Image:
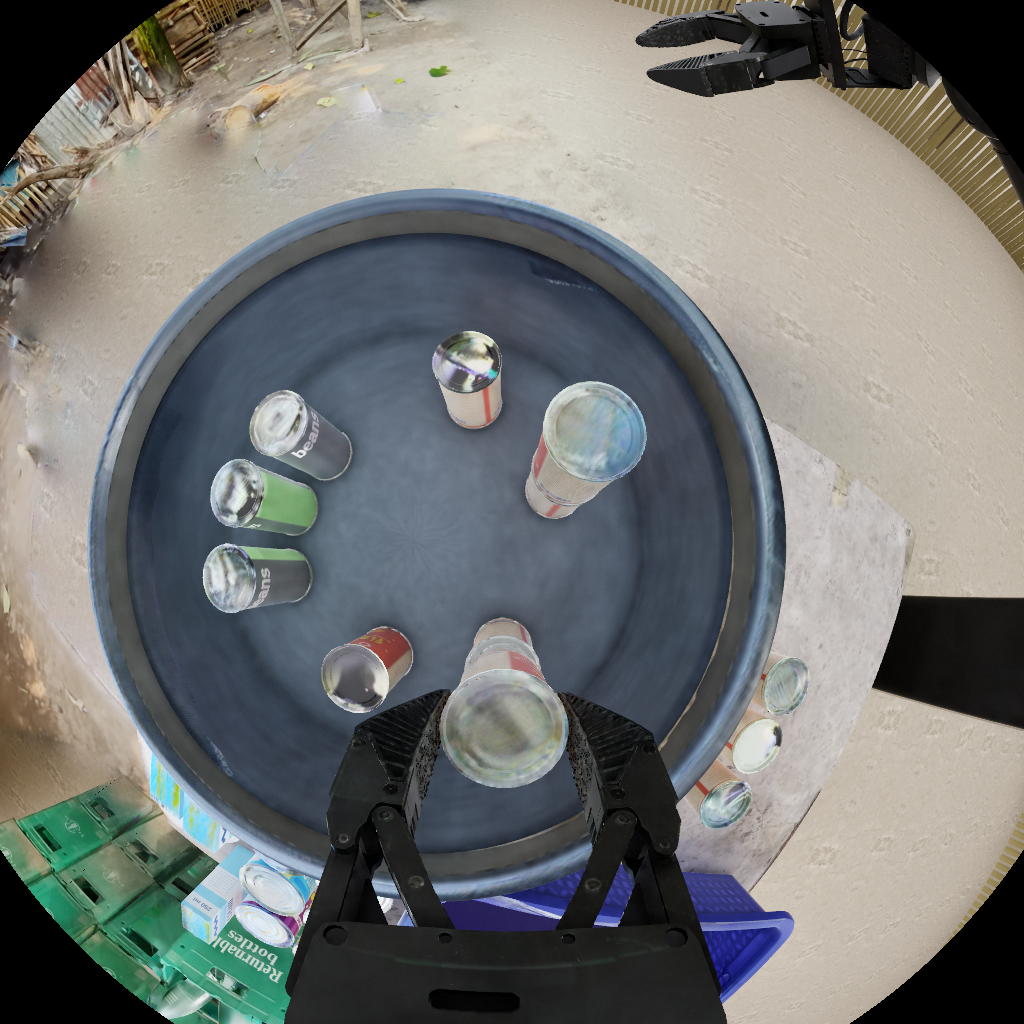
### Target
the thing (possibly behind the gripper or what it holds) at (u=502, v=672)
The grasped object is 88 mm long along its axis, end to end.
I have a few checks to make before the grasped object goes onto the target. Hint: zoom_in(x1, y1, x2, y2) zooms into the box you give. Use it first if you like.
zoom_in(380, 600, 630, 850)
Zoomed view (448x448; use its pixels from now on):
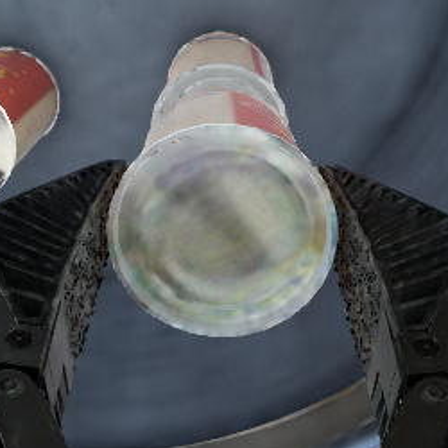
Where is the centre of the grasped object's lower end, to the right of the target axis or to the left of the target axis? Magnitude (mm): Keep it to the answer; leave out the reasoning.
right, 0.3 mm
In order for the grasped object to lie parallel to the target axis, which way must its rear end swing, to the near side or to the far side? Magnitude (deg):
far side, 6°
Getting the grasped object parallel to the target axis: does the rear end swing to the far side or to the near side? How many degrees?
far side, 6°
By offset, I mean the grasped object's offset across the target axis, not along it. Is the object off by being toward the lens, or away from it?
Away from the lens, 2.4 mm.
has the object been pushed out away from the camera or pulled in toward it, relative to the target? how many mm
pushed out away from the camera, 2.4 mm
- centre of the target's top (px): (219, 129)
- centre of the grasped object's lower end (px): (220, 160)
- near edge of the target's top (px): (220, 62)
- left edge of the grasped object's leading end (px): (143, 158)
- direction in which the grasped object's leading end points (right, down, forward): [-0.03, 0.22, 0.97]
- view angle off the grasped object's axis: 11°
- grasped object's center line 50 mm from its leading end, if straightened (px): (219, 214)
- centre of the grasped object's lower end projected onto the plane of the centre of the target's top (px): (220, 135)
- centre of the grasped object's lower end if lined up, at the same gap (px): (219, 153)
